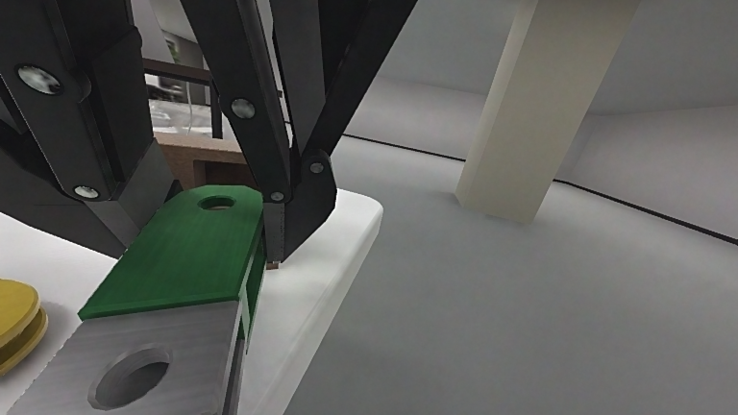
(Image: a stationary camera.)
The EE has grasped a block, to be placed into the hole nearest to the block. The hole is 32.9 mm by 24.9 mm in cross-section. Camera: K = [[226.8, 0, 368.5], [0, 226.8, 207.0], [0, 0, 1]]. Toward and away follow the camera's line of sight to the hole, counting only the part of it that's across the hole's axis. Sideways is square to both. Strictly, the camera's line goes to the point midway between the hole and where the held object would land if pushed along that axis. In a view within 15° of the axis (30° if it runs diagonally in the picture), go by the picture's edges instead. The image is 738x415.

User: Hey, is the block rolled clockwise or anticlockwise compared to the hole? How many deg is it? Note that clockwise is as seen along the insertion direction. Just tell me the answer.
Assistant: anticlockwise, 4°
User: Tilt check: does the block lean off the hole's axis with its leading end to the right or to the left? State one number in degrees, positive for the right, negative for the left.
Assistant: 3
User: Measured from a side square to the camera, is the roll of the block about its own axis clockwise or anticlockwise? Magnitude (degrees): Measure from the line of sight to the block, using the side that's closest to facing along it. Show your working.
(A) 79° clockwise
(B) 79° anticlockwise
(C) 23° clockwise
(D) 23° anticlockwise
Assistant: Across its leading end, its midline runs from (207, 210) to (252, 209)
Square to the camera, that would run from (208, 203) to (251, 216)
So it's rolled about 23° anticlockwise
So: D
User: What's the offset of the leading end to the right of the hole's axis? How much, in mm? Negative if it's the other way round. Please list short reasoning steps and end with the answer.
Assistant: Leading end at (230, 209), hole at (233, 186)
Gap along the axis ≈ 24.5 mm
Pushed straight in, it lands at (235, 191)
Its miss has a component of 3.4 px to the right
Scale that way ≈ 2.21 px/mm
Offset = 3.4 / 2.21 = 1.5 mm
So: 1.5
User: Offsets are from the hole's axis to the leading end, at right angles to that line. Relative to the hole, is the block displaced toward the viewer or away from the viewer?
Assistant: Away from the viewer
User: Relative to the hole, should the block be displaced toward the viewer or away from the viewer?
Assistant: Toward the viewer
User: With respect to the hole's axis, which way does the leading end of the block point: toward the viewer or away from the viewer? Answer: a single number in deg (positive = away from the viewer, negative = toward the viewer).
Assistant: -6
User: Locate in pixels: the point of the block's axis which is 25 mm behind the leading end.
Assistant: (216, 245)
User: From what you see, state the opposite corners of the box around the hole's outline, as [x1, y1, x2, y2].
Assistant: [192, 159, 269, 208]
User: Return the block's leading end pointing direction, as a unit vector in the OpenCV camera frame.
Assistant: [-0.30, -0.48, 0.83]
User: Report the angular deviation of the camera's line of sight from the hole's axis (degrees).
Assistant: 20°
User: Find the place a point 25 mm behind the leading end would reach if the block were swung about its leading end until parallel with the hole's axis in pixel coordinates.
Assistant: (222, 239)
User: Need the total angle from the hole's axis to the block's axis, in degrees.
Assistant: 7°
